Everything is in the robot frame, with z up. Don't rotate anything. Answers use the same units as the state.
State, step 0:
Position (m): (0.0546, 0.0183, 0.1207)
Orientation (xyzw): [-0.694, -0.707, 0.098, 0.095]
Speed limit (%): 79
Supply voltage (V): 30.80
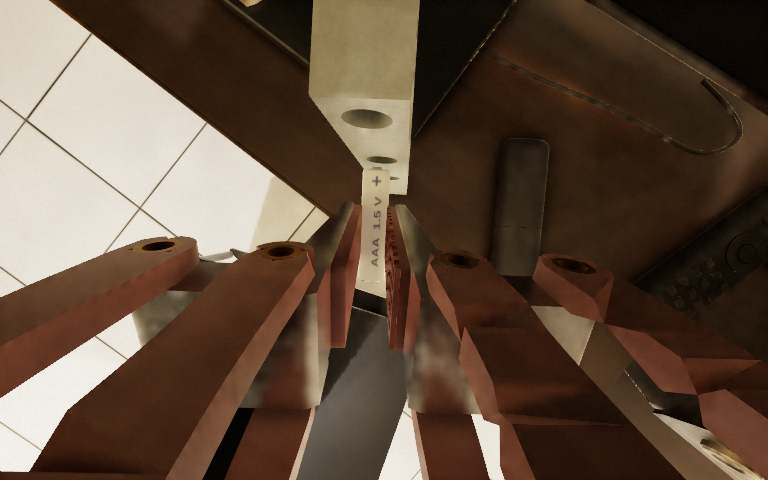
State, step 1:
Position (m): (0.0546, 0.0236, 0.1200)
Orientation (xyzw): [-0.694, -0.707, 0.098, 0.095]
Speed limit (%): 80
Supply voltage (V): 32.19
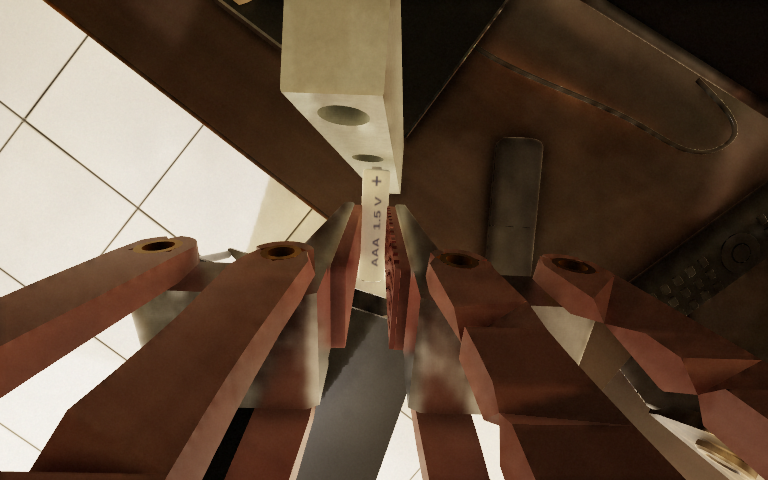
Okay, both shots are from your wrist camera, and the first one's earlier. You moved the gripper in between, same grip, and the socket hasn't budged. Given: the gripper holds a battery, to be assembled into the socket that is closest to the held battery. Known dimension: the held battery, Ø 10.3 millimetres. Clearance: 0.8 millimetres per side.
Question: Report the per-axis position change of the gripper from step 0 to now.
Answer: (0.0000, 0.0053, -0.0007)

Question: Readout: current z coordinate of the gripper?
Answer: 0.1200

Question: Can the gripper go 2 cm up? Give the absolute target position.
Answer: (0.0546, 0.0236, 0.1400)
